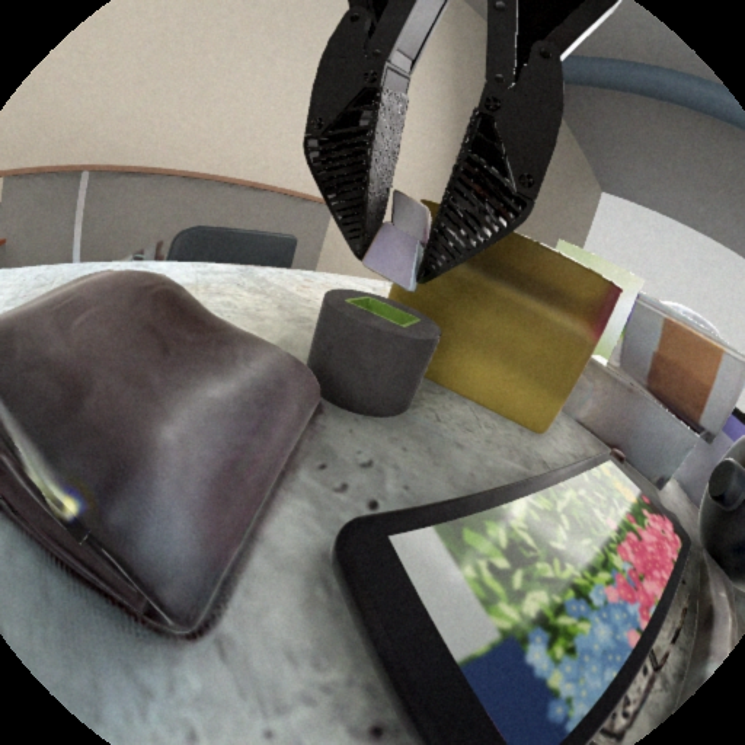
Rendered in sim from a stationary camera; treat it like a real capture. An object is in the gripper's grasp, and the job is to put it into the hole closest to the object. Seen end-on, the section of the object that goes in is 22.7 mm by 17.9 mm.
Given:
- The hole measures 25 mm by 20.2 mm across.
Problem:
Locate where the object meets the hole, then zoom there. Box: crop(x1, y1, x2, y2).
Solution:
crop(300, 150, 490, 340)
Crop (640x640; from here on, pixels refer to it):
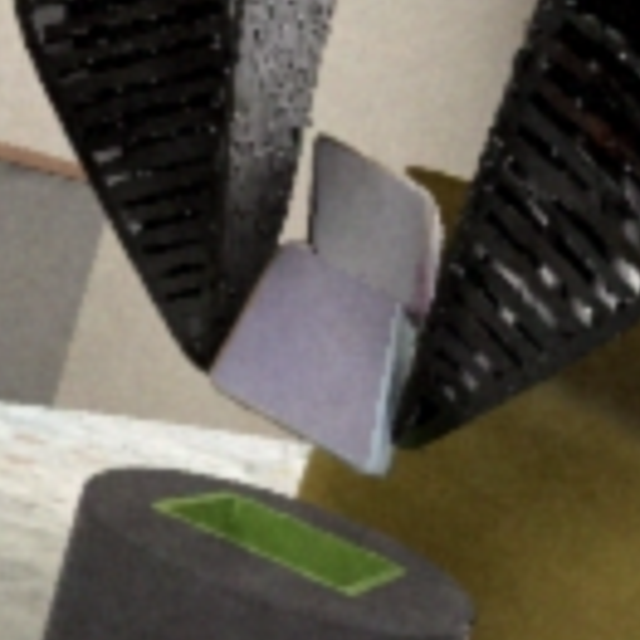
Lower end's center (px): [299, 435]
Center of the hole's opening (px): [284, 537]
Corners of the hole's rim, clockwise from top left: [163, 507], [236, 496], [396, 567], [342, 588]
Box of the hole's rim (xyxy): [163, 496, 396, 588]
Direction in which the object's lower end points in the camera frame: [-0.48, 0.82, 0.31]
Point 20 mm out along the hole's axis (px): [335, 389]
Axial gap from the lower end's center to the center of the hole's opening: 0.0135 m
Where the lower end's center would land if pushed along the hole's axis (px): [264, 536]
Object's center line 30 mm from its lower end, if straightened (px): [380, 202]
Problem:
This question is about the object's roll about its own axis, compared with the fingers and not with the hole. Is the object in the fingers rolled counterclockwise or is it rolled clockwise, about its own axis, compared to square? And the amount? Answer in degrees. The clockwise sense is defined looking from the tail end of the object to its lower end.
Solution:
0°
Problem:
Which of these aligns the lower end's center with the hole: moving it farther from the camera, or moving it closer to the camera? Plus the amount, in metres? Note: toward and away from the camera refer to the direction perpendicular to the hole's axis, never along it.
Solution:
Hard to tell from this view: somewhere between 0.0010 m closer and 0.0100 m farther. A closer look or another angle would help.
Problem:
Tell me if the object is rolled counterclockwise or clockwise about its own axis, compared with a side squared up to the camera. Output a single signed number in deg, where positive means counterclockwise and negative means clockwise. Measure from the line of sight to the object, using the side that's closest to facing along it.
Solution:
-12
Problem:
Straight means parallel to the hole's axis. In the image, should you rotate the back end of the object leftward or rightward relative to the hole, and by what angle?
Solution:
Leftward, 10°
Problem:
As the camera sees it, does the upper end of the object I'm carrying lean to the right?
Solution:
Yes
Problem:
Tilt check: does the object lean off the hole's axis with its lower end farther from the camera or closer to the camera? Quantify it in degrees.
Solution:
Closer, 6°
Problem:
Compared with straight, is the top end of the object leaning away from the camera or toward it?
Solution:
Away
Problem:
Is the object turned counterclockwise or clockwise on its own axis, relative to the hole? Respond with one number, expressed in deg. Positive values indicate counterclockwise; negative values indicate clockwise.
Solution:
+8
